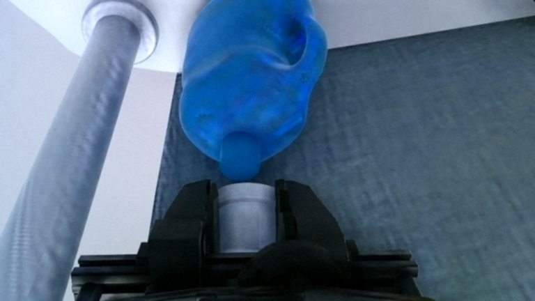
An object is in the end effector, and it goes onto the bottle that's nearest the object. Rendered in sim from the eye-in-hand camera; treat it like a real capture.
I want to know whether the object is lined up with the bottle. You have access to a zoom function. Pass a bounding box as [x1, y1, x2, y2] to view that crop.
[140, 120, 310, 290]
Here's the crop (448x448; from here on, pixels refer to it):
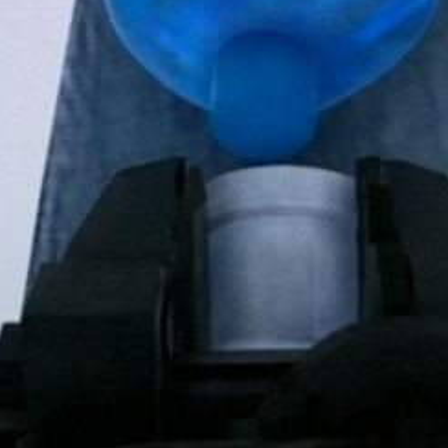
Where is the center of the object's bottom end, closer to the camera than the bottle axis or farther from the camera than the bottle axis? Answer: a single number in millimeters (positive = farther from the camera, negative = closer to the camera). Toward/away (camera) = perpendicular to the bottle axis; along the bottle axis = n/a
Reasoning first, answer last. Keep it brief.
Leading end at (284, 197), bottle at (262, 124)
Gap along the axis ≈ 7.7 mm
Pushed straight on, it lands at (284, 159)
Its miss has a component of 34.7 px farther from the camera
Scale that way ≈ 4.77 px/mm
Offset = 34.7 / 4.77 = 7.3 mm
Answer: 7.3
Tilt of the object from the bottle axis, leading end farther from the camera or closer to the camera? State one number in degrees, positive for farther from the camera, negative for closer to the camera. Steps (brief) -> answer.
Leading end at (284, 197)
20 mm back along its center line: (283, 333)
If it were straight, that would be at (282, 309)
The difference has a component of 32.1 px farther from the camera
At about 4.48 px/mm, that's 32.1 / 4.48 = 7.2 mm
Its back end leans asin(7.2 / 20) = 21° that way, so its leading end points closer to the camera
Answer: -21
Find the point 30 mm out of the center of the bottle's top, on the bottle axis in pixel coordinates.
(257, 288)
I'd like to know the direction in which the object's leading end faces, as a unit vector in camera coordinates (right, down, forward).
[-0.01, -0.90, 0.44]
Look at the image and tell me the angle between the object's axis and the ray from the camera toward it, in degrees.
69
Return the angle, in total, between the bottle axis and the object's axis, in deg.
21
